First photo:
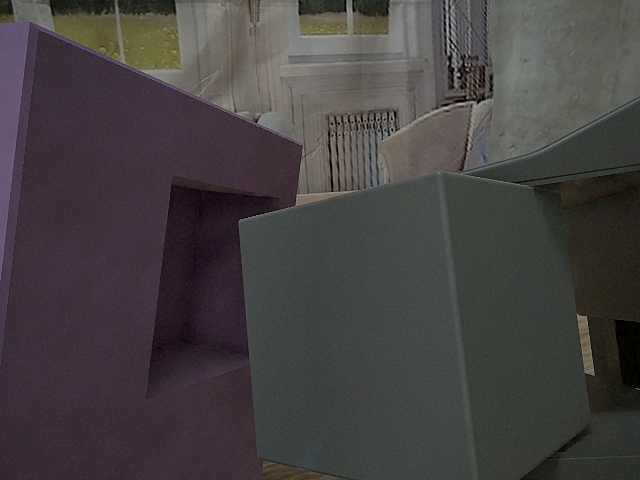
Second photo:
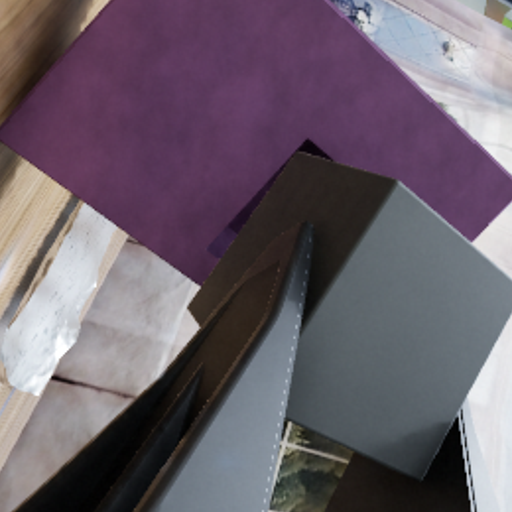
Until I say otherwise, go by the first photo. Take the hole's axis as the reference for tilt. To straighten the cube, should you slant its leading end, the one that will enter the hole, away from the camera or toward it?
toward

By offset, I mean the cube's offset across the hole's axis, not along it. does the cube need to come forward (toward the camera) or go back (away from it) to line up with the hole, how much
back, 1.0 mm

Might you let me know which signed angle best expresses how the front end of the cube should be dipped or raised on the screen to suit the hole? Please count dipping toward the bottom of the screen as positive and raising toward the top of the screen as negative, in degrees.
-10°

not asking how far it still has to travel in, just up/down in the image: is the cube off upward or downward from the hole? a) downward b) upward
a

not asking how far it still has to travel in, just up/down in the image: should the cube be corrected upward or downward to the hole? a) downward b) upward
b

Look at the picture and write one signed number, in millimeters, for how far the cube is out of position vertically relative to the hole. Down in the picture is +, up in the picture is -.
+5.3 mm

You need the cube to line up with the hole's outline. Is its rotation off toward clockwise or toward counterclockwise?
It's off toward counterclockwise.

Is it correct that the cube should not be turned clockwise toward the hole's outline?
No
